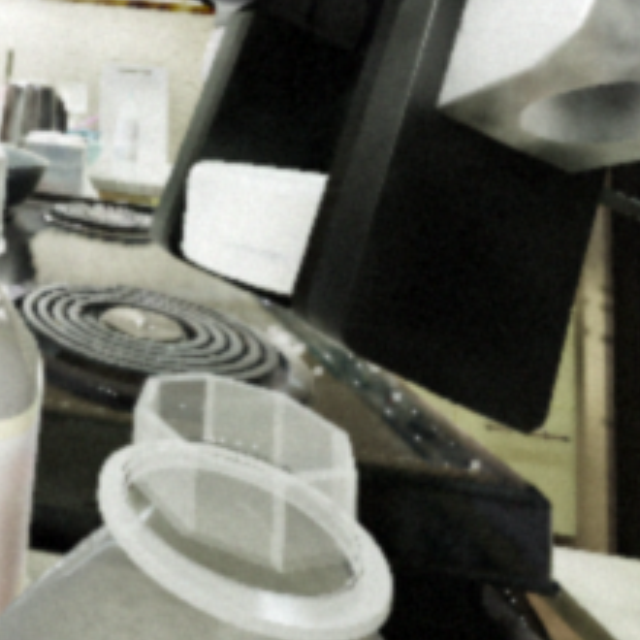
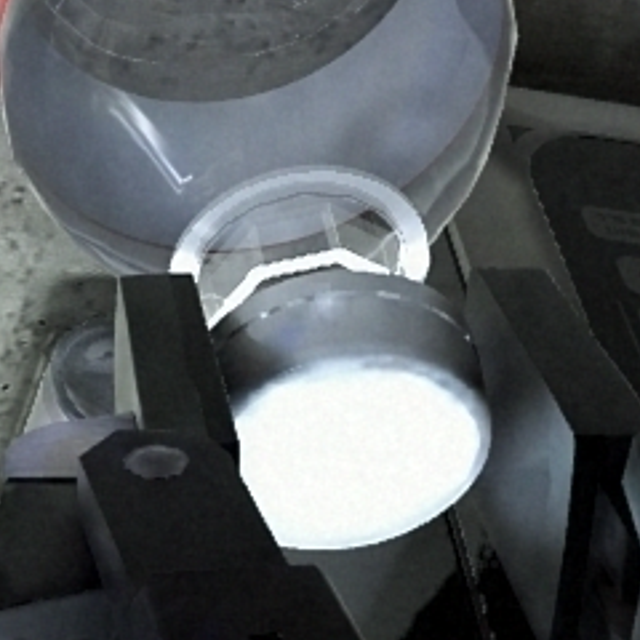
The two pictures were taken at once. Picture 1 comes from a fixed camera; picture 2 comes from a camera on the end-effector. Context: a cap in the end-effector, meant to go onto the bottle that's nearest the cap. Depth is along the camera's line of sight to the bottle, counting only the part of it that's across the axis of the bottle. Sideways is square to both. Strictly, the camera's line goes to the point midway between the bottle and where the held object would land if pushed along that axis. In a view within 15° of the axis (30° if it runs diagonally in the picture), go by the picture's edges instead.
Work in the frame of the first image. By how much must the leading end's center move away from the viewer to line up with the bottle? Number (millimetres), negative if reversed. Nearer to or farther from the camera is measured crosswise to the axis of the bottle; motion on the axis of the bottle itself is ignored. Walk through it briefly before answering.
The first image: leading end at (307, 277), bottle at (240, 419)
The second image: leading end at (327, 376), bottle at (312, 332)
Let g be the gap along the axis, d the offset away from the first image's camera, and s the offset to the right in the first image
s ≈ 6.2 mm
In the first image it looks 16.4 mm out along the axis: 0.93 g + 0.38 d - 0.01 s = 16.4
In the second image it looks 4.5 mm out along the axis: 0.7 g - 0.53 d - 0.48 s = 4.5
Solving: g = 15.2 mm, d = 6.0 mm
Answer: -6.0
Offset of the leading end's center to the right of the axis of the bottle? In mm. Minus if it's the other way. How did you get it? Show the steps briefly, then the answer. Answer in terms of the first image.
Leading end at (307, 277), bottle at (240, 419)
Gap along the axis ≈ 15.3 mm
Pushed straight on, it lands at (301, 414)
Its miss has a component of 62.9 px to the right
Scale that way ≈ 10.13 px/mm
Offset = 62.9 / 10.13 = 6.2 mm
Answer: +6.2
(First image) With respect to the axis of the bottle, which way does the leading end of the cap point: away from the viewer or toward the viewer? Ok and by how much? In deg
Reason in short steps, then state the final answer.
If it were straight, the cap would be seen about 78° from end-on
It's seen about 79° from end-on
Its tail end leans 79 - 78 = 1° away from the viewer, so its leading end points toward the viewer
Answer: 1° toward
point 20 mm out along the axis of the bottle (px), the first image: (250, 234)
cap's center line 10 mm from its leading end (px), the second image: (344, 450)
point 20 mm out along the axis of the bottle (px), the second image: (344, 469)
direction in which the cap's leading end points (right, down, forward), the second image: [-0.01, -0.72, 0.70]
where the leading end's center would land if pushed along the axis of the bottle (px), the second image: (303, 273)
